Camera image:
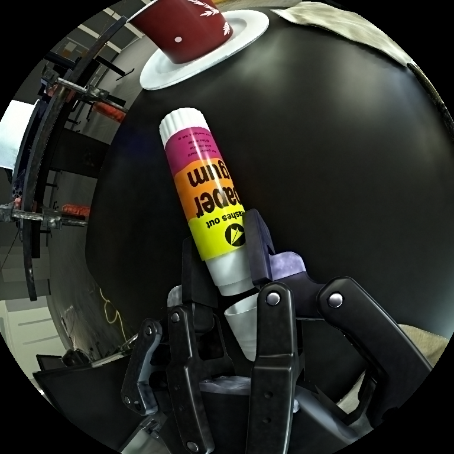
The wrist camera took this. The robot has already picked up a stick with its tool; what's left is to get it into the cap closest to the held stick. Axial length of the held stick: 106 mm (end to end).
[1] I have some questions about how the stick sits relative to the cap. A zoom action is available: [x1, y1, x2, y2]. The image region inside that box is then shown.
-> [80, 100, 340, 360]
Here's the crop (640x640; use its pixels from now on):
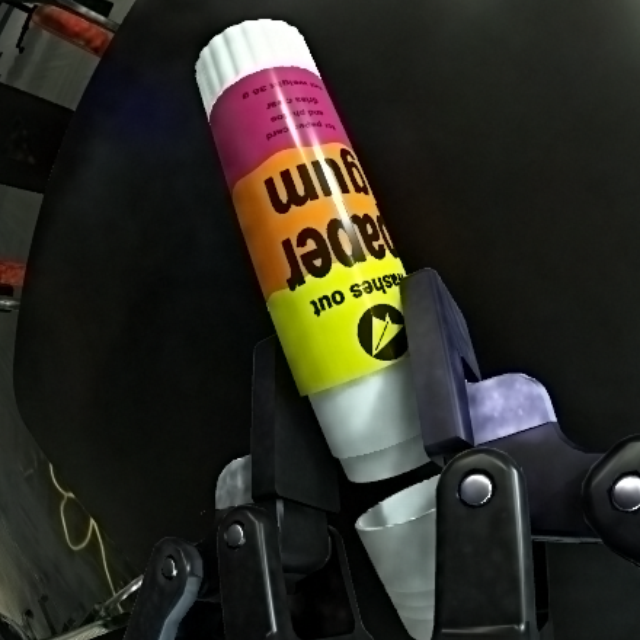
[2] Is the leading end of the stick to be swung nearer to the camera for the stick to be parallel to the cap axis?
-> yes
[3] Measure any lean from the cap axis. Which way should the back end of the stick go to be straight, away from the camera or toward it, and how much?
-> Away from the camera, 7 degrees.
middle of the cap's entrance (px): (418, 497)
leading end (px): (401, 458)
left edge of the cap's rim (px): (359, 522)
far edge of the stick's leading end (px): (396, 447)
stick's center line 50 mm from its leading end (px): (318, 243)
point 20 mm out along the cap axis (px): (381, 415)
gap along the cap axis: 9.6 mm
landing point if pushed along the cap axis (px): (419, 497)
